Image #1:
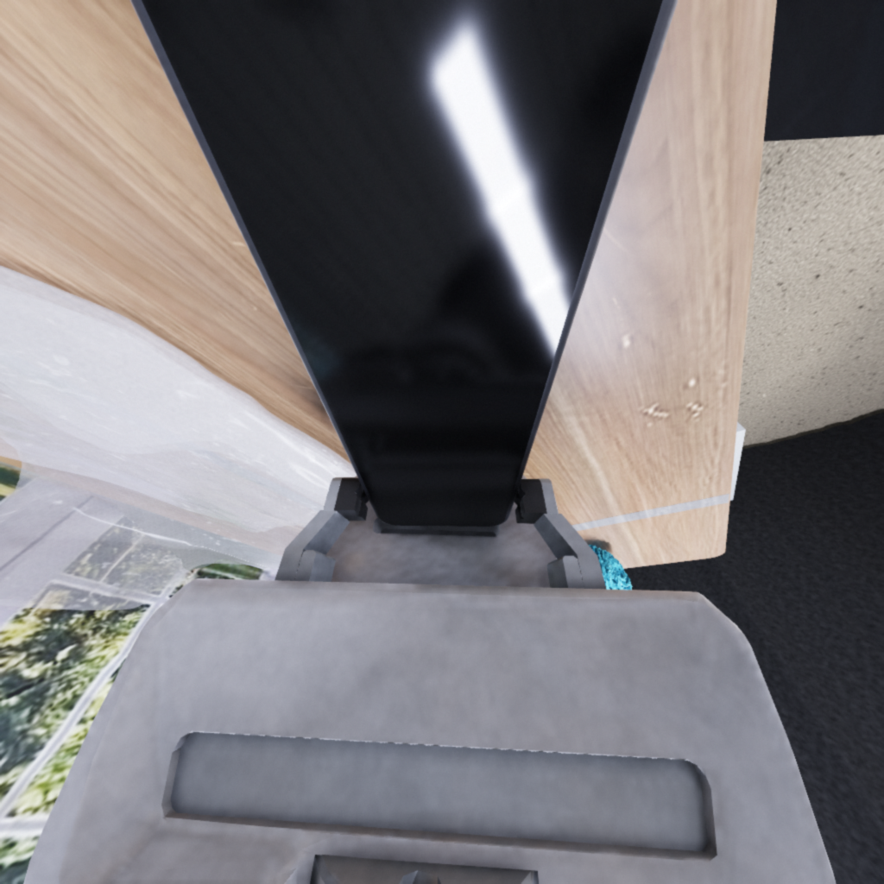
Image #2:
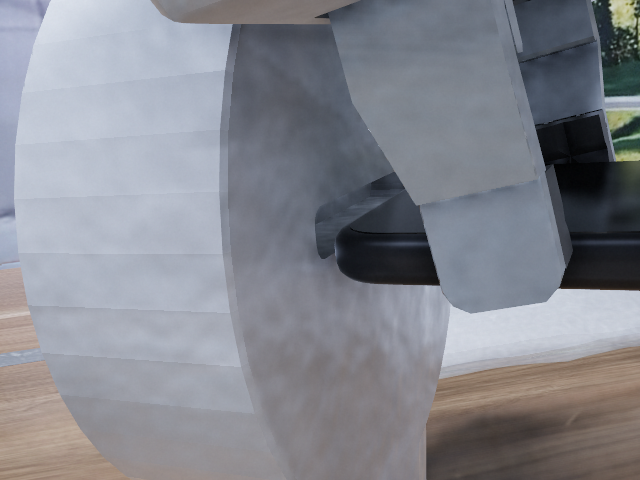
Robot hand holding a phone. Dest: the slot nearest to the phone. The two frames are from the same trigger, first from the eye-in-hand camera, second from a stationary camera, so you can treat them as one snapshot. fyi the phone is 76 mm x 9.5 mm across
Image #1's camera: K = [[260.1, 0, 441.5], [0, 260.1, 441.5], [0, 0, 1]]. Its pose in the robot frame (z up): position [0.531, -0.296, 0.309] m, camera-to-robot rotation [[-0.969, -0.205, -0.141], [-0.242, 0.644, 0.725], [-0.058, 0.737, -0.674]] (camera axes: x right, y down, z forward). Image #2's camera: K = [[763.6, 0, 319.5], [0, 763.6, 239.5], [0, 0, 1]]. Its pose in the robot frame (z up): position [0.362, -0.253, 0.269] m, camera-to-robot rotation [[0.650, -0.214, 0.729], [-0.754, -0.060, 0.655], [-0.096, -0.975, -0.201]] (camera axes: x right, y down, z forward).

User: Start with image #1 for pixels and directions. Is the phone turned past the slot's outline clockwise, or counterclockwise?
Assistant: counterclockwise
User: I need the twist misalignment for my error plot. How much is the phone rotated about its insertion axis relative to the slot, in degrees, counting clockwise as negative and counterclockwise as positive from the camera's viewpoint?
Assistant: 2°
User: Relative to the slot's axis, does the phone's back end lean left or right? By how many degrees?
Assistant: 1° right
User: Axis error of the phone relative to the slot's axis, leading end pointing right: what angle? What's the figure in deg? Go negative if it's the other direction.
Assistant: -1
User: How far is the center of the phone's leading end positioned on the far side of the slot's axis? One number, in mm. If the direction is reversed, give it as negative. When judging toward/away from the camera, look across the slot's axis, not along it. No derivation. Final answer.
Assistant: +2.1
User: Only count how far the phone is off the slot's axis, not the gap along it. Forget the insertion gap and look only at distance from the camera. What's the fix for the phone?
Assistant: Move it toward the camera.
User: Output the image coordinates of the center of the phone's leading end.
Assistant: [442, 520]
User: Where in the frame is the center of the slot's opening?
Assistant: [435, 526]
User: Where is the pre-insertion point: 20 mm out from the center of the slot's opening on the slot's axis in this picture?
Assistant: [432, 510]
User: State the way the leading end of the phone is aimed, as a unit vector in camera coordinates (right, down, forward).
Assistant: [0.04, 0.68, 0.74]
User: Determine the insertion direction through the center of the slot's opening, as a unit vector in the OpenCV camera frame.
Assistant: [0.06, 0.68, 0.73]
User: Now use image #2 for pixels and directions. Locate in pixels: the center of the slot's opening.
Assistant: [382, 200]
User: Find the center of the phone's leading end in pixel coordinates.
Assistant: [384, 216]
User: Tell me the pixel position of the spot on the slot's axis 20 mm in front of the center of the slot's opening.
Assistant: [467, 197]
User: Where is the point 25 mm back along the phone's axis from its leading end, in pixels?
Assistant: [495, 215]
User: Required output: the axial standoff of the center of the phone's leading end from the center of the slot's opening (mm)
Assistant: 2.0
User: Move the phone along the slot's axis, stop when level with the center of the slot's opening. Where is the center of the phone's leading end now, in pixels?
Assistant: [376, 216]
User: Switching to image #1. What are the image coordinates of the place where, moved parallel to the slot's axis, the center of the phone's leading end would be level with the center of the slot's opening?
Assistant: [442, 522]
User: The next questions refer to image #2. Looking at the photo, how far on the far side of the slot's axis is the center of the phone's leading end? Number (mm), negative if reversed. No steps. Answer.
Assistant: -4.0
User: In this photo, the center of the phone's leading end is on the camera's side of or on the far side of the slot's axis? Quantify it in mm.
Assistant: 4.0 mm to the camera's side
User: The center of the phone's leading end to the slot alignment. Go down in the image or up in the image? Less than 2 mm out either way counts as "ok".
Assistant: up
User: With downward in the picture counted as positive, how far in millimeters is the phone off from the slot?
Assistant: +3.8 mm
